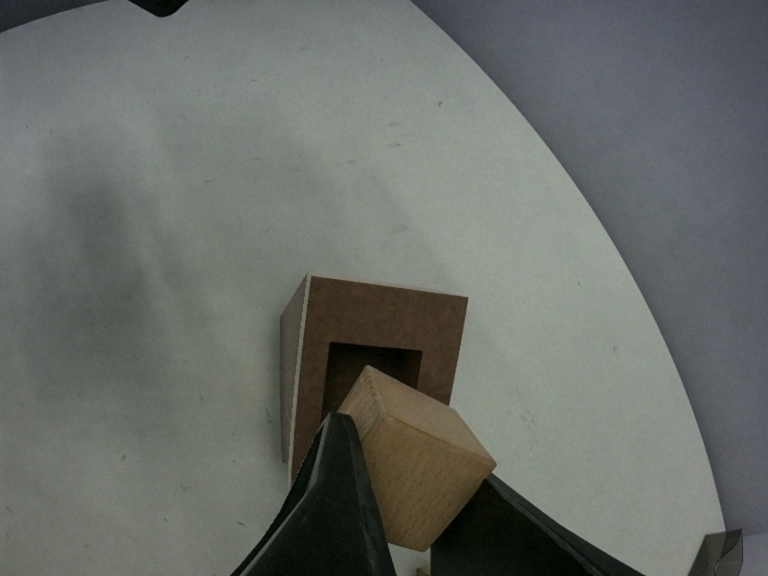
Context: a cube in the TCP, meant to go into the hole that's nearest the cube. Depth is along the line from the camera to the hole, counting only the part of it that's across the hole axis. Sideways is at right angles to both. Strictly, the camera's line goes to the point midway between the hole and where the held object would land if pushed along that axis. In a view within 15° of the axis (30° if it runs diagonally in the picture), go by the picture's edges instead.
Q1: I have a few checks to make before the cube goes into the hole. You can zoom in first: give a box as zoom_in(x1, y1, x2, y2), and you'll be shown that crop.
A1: zoom_in(240, 290, 510, 560)
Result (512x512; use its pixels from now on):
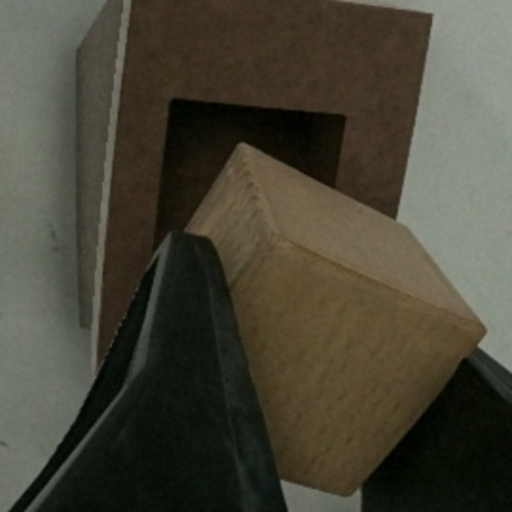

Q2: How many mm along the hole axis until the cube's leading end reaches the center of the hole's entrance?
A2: 22.9 mm

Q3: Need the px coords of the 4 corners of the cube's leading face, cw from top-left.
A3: [239, 139], [409, 226], [306, 370], [138, 299]

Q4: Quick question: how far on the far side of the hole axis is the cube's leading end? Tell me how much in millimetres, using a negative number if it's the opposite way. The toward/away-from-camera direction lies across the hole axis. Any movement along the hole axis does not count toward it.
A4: 2.9

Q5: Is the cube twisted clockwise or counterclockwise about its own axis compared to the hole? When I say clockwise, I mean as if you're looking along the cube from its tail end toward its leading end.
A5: clockwise

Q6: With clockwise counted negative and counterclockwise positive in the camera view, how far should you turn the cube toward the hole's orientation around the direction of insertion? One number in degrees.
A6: +22.5°

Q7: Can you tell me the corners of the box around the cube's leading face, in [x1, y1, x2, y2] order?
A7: [138, 139, 409, 370]

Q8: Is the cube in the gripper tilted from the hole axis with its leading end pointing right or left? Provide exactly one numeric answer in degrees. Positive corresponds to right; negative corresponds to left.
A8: 5.5

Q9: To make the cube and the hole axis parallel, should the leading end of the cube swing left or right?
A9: left

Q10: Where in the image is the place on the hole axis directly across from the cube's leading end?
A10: [279, 244]

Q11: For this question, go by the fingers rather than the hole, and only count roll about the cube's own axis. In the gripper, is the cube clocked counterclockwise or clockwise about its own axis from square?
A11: clockwise

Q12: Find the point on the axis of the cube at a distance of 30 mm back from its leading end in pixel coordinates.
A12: [315, 388]

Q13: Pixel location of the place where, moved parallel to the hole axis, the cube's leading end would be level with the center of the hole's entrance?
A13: [245, 210]

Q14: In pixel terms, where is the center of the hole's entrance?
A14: [248, 192]

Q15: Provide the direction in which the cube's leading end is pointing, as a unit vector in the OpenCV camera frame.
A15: [-0.15, -0.12, 0.98]
